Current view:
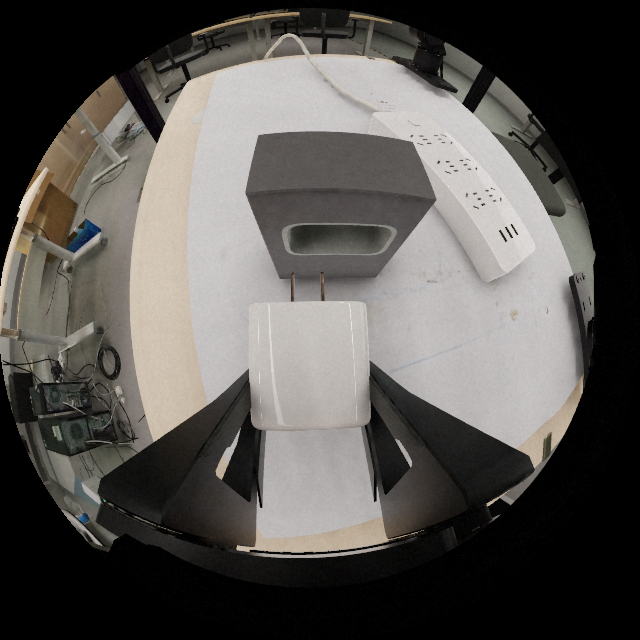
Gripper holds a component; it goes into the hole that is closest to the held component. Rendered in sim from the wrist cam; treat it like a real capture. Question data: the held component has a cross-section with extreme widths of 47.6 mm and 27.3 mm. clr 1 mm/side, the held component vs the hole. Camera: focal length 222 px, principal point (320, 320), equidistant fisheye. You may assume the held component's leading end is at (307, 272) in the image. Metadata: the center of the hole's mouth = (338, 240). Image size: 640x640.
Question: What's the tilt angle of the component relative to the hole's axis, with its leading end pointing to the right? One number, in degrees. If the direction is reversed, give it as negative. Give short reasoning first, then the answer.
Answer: Leading end at (307, 272)
50 mm back along its center line: (310, 387)
If it were straight, that would be at (310, 386)
The difference has a component of 0.0 px to the right
At about 2.38 px/mm, that's 0.0 / 2.38 = 0.0 mm
Its tail end leans asin(0.0 / 50) = 0° that way
Answer: 0

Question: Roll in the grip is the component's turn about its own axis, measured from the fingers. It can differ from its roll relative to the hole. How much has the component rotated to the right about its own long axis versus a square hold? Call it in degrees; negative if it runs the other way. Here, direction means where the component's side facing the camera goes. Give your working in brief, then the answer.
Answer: Across its leading end, its midline runs from (291, 272) to (323, 272)
Square in the fingers, that would run from (291, 273) to (323, 272)
So it's rolled about 1° to the right
Answer: 1

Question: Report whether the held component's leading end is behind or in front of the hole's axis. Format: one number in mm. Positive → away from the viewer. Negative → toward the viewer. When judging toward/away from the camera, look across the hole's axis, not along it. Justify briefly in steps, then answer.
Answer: Leading end at (307, 272), hole at (338, 240)
Gap along the axis ≈ 17.8 mm
Pushed straight in, it lands at (306, 238)
Its miss has a component of 3.6 px toward the viewer
Scale that way ≈ 1.0 px/mm
Offset = 3.6 / 1.0 = 3.6 mm
Answer: -3.6

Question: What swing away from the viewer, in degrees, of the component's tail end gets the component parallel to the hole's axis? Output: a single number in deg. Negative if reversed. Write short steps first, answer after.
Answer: If it were straight, the component would be seen about 69° from end-on
It's seen about 68° from end-on
Its tail end leans 69 - 68 = 1° toward the viewer, so its leading end points away from the viewer
Answer: 1

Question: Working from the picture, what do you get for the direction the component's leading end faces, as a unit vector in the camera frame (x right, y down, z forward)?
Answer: [-0.03, -0.98, 0.18]

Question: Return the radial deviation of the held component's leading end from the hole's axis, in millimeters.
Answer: 15.9 mm
